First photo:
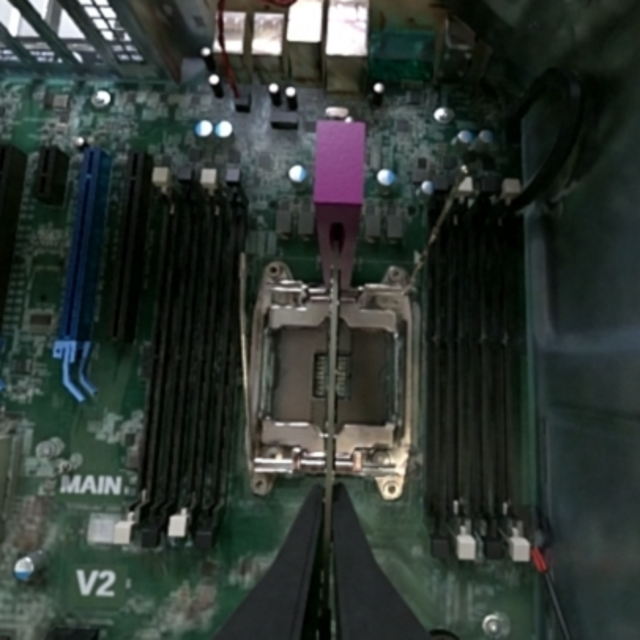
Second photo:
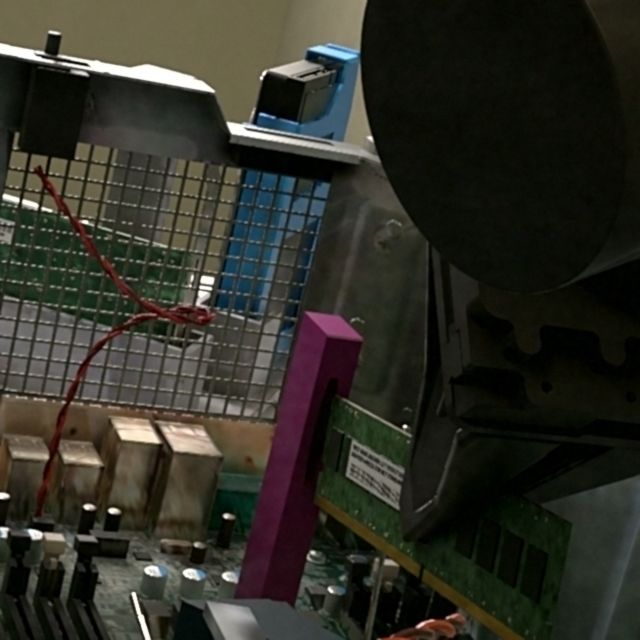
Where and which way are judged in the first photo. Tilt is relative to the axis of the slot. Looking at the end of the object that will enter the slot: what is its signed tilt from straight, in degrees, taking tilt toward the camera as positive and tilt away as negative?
-10°
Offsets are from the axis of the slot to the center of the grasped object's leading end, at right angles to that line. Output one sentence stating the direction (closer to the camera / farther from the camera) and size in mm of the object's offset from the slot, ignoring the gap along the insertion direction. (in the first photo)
The object is 2.7 mm farther from the camera.
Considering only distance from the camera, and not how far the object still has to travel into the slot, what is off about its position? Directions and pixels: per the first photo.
It is too far from the camera
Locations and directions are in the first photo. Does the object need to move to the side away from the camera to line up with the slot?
No
